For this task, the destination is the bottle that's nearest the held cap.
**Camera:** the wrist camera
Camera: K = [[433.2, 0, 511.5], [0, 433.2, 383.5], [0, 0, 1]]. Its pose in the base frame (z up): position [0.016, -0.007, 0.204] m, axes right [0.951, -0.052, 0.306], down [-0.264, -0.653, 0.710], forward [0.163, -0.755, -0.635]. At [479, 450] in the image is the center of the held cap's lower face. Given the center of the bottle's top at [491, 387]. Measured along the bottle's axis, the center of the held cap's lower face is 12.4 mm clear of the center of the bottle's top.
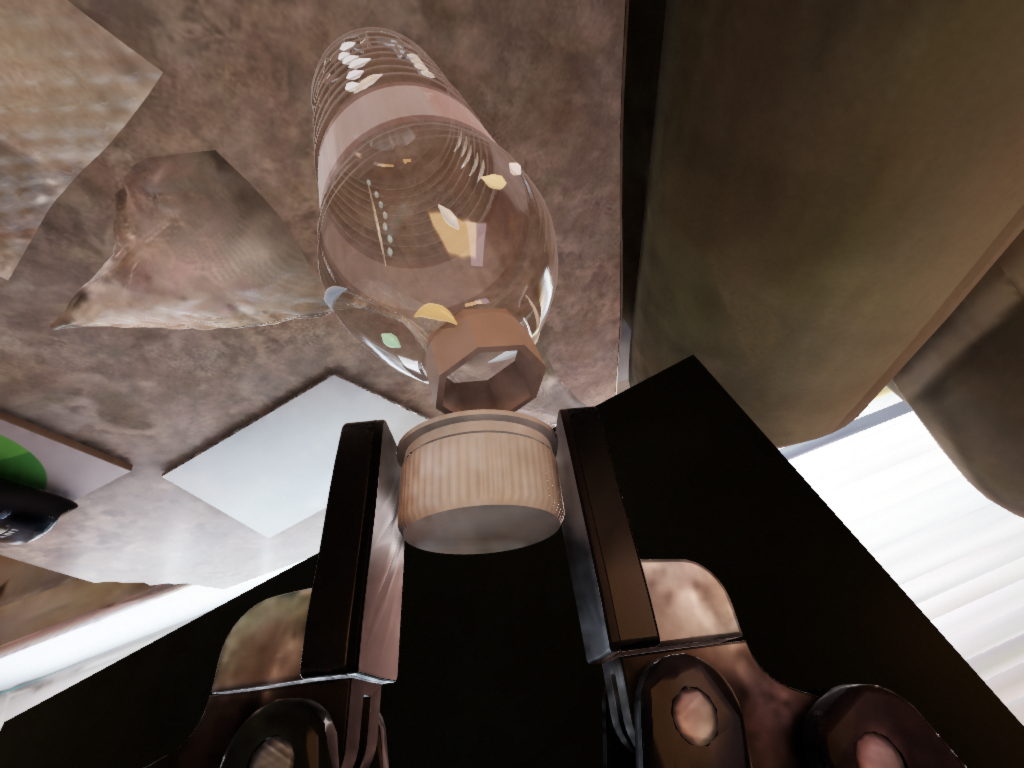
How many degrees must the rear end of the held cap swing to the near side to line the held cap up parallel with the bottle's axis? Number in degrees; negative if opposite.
4

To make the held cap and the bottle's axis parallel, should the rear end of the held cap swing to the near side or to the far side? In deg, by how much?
Near side, 4°

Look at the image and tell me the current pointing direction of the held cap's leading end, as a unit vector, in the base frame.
[0.22, 0.10, -0.97]

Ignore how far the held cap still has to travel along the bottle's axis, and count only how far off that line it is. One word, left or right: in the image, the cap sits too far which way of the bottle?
left

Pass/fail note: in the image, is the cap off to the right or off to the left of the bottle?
Off to the left

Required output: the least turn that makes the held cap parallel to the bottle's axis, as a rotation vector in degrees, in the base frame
[-6, 13, 0]

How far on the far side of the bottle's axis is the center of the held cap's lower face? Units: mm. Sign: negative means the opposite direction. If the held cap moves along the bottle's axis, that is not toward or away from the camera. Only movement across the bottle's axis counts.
1.8

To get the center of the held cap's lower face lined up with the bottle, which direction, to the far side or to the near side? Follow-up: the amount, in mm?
Near side, 1.8 mm

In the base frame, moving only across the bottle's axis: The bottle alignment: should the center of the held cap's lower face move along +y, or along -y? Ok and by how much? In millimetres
+y, 2.5 mm

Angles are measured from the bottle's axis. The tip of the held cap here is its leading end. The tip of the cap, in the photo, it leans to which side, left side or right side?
right

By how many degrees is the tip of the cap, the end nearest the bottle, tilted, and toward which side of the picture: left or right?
13° to the right
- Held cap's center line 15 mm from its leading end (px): [483, 529]
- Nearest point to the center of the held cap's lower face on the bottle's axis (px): [509, 434]
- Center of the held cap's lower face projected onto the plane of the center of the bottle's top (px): [463, 403]
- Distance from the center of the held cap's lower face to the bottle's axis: 6.8 mm
